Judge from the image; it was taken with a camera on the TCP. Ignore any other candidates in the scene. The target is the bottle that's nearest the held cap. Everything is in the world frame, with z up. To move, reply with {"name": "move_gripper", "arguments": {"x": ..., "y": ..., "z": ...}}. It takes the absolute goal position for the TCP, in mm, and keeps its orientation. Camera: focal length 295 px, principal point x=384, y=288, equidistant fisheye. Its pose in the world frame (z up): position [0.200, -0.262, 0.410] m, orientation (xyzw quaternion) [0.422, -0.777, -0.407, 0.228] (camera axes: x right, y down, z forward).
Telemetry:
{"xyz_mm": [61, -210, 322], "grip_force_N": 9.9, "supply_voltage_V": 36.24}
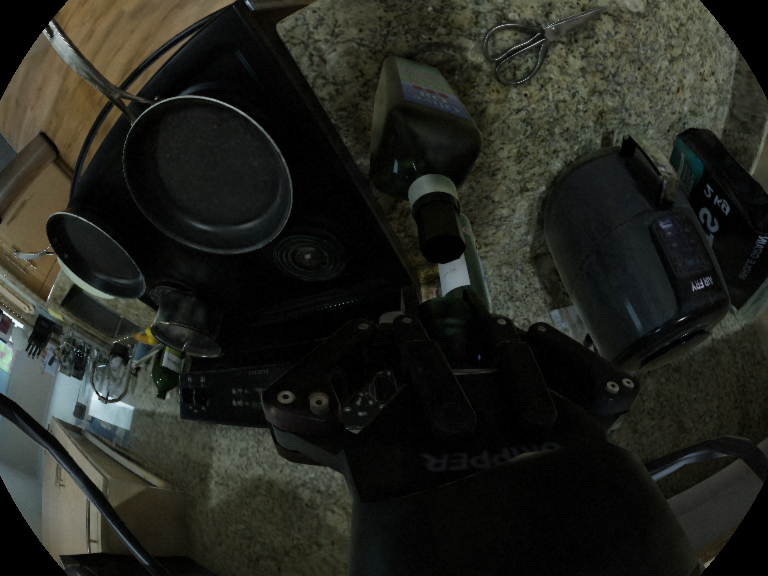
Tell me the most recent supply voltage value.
36.24 V
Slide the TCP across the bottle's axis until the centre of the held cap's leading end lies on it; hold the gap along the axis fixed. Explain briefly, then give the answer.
Now at [61, -210, 322]
Move by [14, -11, 0]
x: 61 + 14 = 75
y: -210 - 11 = -221
z: 322 + 0 = 322
Answer: {"name": "move_gripper", "arguments": {"x": 75, "y": -221, "z": 322}}
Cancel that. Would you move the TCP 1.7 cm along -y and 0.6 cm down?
{"name": "move_gripper", "arguments": {"x": 61, "y": -227, "z": 316}}
